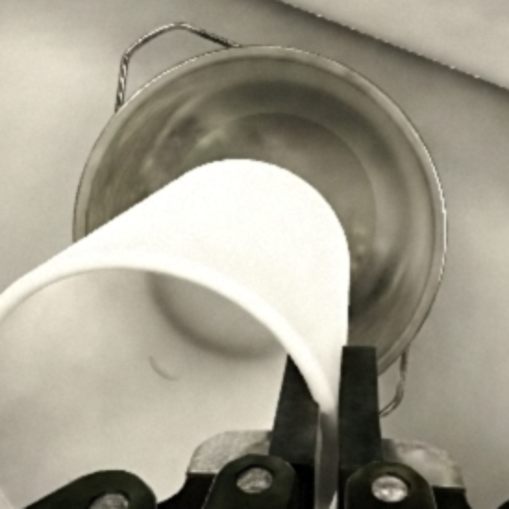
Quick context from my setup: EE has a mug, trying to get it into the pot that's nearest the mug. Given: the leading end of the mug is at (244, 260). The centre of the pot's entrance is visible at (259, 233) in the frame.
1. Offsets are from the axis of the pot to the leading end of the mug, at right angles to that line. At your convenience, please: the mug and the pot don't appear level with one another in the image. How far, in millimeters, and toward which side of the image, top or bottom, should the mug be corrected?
Toward the top, 8 mm

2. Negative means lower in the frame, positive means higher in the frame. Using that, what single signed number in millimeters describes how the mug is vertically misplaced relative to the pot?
-8 mm

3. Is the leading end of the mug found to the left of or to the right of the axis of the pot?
Left

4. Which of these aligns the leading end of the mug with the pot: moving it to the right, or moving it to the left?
Right

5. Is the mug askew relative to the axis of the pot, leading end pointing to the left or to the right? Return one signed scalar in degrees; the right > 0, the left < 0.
6.5

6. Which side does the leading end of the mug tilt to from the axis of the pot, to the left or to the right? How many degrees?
6.5 degrees right

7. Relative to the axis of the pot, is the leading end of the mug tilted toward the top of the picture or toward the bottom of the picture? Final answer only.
Up

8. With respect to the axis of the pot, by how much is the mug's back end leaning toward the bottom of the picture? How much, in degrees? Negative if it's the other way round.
13.4

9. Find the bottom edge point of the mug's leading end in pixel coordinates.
(250, 355)

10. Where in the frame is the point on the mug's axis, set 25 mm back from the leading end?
(224, 296)

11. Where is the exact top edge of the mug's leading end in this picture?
(238, 158)

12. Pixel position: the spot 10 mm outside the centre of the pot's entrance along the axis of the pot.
(257, 236)

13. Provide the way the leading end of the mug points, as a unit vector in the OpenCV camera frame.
[0.11, -0.25, 0.96]

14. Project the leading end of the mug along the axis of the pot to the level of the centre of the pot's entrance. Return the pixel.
(247, 256)

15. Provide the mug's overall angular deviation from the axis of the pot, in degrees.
15.0
